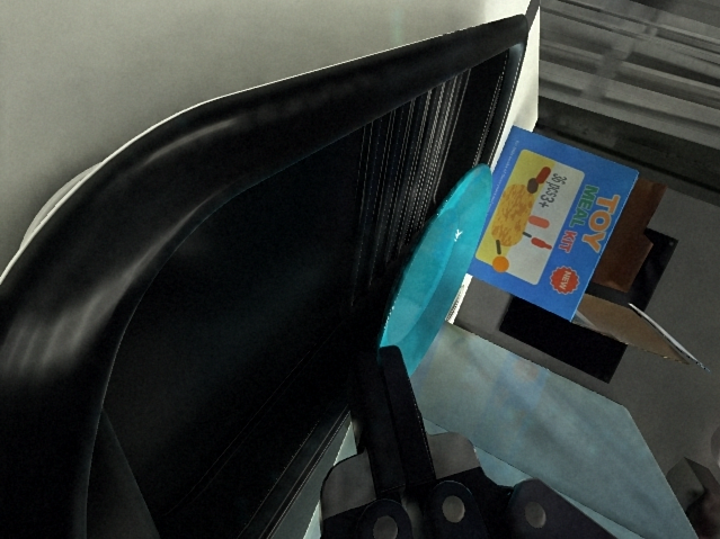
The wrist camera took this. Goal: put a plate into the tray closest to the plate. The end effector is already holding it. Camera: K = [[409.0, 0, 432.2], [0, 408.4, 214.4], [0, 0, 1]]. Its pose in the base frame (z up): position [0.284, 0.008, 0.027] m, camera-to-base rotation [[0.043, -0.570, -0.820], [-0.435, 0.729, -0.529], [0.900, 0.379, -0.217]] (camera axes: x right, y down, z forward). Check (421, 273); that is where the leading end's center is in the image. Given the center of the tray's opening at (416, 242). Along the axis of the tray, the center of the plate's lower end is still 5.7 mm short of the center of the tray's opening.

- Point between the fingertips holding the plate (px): (372, 364)
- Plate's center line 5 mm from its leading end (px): (432, 278)
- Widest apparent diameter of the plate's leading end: 166 px
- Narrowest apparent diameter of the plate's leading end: 42 px
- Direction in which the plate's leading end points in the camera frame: [-0.88, -0.38, 0.28]
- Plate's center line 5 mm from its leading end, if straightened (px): (432, 278)
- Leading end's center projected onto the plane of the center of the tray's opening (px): (408, 267)
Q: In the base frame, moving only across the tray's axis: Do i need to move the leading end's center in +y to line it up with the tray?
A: No
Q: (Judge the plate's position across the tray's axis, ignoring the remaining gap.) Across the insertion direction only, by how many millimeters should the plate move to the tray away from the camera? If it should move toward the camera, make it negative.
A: -6.6 mm
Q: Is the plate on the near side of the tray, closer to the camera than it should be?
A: No
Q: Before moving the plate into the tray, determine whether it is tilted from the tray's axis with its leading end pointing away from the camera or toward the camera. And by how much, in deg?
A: Away, 4°
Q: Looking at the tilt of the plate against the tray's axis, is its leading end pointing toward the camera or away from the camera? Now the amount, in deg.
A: Away, 4°
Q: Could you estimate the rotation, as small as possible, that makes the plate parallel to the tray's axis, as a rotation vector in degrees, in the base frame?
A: [2, -3, 0]
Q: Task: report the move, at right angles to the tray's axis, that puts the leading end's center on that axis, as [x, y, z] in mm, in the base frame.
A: [10.4, -6.2, 0.0]
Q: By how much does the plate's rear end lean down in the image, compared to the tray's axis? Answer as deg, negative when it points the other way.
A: +1
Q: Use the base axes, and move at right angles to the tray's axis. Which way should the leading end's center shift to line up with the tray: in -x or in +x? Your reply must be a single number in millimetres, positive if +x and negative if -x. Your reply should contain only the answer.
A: +10.4
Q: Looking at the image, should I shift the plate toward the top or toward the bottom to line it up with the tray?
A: Shift it toward the top of the image.
